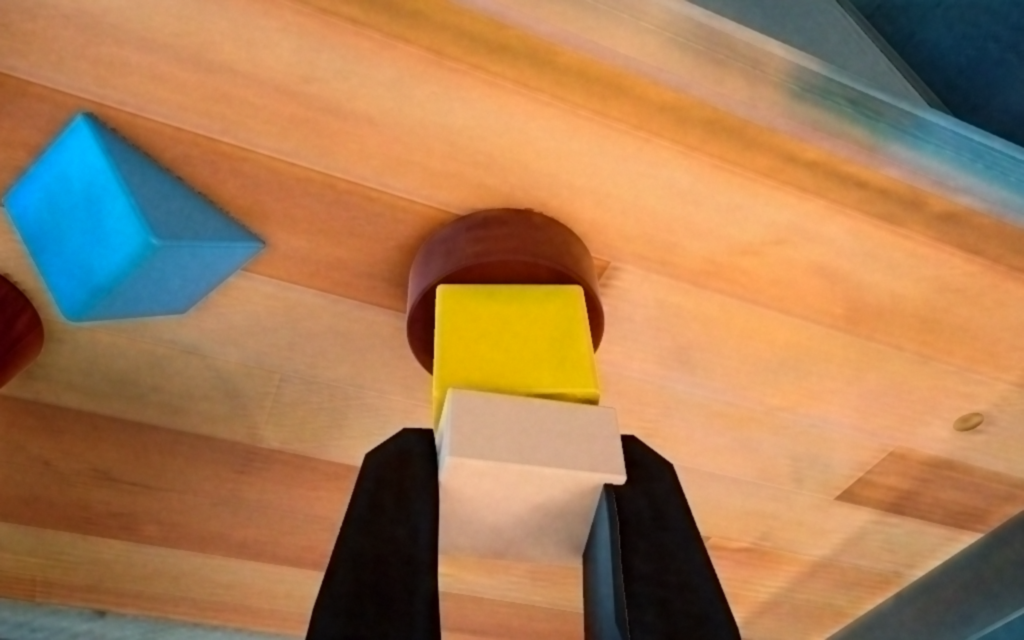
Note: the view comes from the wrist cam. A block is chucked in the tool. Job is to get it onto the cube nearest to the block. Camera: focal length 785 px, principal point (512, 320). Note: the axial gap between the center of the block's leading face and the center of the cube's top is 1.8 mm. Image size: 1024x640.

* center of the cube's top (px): (513, 445)
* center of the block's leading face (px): (515, 447)
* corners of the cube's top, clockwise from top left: (431, 393), (603, 392), (584, 490), (434, 492)
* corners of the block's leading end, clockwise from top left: (448, 384), (617, 406), (571, 499), (423, 483)
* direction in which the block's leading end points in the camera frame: [-0.02, -0.70, 0.71]
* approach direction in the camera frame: [-0.05, -0.69, 0.72]
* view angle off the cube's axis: 52.8 deg
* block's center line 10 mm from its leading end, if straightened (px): (518, 495)
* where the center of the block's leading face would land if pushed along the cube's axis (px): (514, 439)
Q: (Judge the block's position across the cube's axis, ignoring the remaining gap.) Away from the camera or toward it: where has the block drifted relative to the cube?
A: Toward it
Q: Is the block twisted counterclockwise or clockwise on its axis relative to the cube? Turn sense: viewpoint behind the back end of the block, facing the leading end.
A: clockwise
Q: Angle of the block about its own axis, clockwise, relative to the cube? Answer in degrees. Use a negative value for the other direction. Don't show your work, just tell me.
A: 9.6
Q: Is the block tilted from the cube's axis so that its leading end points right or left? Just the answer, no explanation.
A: right
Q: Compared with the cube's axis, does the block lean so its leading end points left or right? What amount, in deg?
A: right, 1.5 deg
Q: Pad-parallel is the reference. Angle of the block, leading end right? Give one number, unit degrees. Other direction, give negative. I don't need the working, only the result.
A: 0.0
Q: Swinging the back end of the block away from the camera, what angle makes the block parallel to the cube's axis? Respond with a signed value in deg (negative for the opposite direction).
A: -0.8
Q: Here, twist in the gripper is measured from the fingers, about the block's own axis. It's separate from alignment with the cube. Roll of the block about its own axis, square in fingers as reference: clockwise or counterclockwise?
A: clockwise
